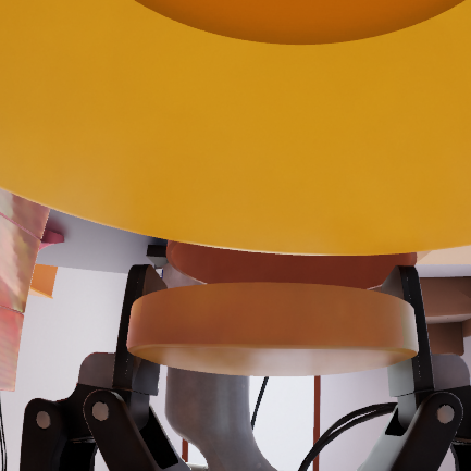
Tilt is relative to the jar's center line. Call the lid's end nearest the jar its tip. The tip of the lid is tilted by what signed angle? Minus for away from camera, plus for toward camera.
-4.8°

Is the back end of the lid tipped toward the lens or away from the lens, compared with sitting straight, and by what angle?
Toward the lens, 4.8°

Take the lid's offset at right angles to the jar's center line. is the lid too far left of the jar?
yes

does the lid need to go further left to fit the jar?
no
